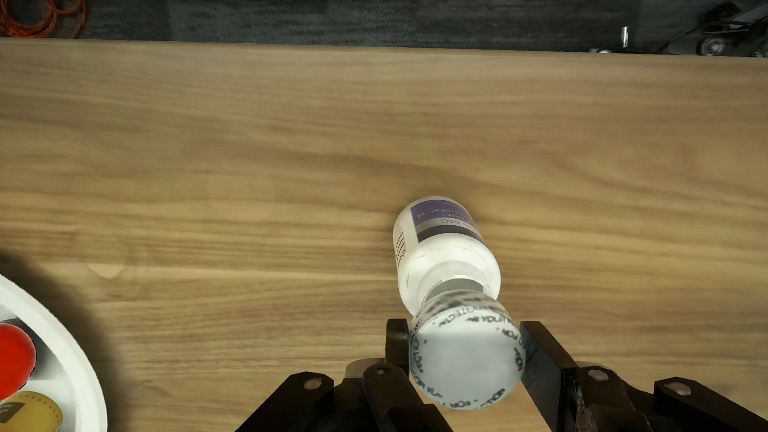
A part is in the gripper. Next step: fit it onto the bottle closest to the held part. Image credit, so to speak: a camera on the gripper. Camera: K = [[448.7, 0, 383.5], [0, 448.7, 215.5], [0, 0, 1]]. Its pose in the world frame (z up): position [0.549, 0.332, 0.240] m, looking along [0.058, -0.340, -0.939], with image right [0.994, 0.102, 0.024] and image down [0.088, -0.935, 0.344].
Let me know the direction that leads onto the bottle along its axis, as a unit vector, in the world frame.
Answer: [0.00, 0.00, -1.00]
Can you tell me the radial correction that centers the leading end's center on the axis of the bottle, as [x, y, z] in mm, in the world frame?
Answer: [2.1, 1.2, 0.0]
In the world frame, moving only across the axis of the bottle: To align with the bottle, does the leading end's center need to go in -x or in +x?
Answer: +x
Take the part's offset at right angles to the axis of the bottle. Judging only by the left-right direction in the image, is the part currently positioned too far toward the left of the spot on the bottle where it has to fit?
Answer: Yes
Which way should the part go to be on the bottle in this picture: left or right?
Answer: right
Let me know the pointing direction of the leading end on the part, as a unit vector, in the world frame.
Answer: [0.04, -0.10, -0.99]
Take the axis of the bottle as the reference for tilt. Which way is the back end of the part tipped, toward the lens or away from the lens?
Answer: Toward the lens
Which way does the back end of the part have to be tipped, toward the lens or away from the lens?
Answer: Away from the lens
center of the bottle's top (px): [458, 309]
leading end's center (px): [460, 335]
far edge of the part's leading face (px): [474, 379]
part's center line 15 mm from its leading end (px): [467, 358]
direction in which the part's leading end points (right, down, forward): [0.01, -0.25, 0.97]
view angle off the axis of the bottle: 33.4 degrees
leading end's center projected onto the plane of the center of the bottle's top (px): [452, 311]
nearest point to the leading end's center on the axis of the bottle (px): [466, 333]
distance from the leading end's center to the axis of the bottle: 2.4 mm
